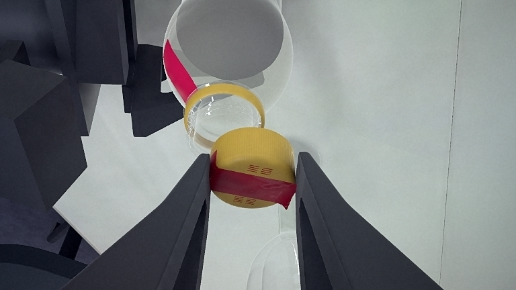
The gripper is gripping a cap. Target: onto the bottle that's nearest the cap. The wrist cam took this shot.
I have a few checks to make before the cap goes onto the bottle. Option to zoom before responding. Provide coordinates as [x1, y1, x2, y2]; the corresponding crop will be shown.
[190, 50, 420, 280]
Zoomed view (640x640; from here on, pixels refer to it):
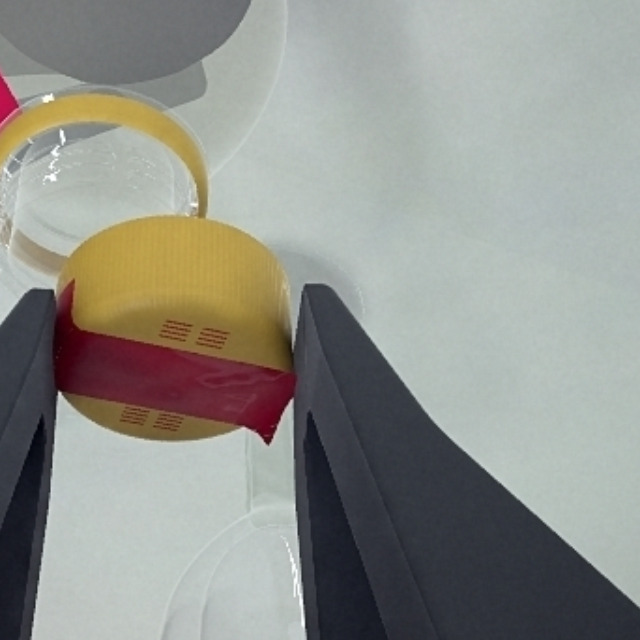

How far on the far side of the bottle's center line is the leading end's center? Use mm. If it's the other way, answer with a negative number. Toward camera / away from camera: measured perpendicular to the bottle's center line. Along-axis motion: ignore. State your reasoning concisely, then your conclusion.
Leading end at [173, 298], bottle at [92, 263]
Gap along the axis ≈ 4.7 mm
Pushed straight on, it lands at [173, 273]
Its miss has a component of 7.0 px away from the camera
Scale that way ≈ 5.59 px/mm
Offset = 7.0 / 5.59 = 1.3 mm
=> 1.3

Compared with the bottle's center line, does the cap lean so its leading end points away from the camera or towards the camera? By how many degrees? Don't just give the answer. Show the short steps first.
If it were straight, the cap would be seen about 45° from end-on
It's seen about 48° from end-on
Its rear end leans 48 - 45 = 3° away from the camera, so its leading end points towards the camera
=> 3° towards
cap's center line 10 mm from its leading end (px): [172, 359]
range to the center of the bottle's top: 14.2 cm
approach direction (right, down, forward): [-0.01, -0.68, 0.73]
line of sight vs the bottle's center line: 43°
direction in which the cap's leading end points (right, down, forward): [0.00, -0.73, 0.69]
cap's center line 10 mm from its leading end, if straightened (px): [173, 356]
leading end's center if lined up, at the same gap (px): [90, 288]
